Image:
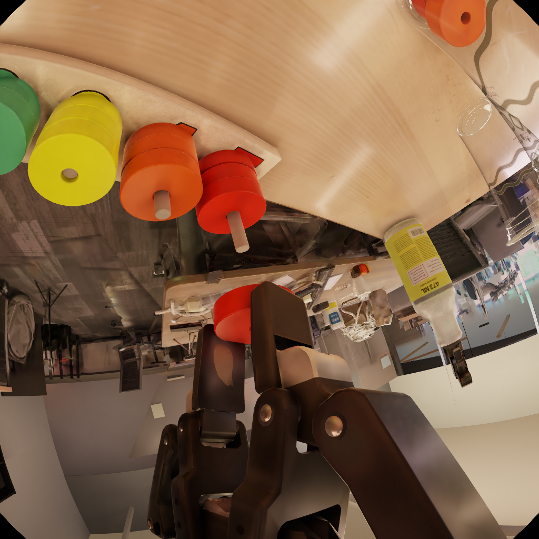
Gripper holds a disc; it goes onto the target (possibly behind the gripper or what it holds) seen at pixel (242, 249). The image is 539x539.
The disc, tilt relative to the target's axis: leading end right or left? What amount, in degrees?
7° right
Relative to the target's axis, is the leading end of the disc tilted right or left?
Right
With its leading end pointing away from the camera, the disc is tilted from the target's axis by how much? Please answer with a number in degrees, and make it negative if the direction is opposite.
16
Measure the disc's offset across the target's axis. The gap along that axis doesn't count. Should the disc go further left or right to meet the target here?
right
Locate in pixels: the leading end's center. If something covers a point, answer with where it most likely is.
[255, 307]
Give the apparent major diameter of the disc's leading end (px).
85
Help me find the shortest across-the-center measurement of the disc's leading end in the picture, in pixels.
41
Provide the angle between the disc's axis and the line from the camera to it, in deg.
61
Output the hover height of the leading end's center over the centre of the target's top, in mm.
29.4
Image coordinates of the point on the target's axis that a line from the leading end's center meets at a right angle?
[259, 307]
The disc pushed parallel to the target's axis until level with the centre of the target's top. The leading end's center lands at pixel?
[238, 248]
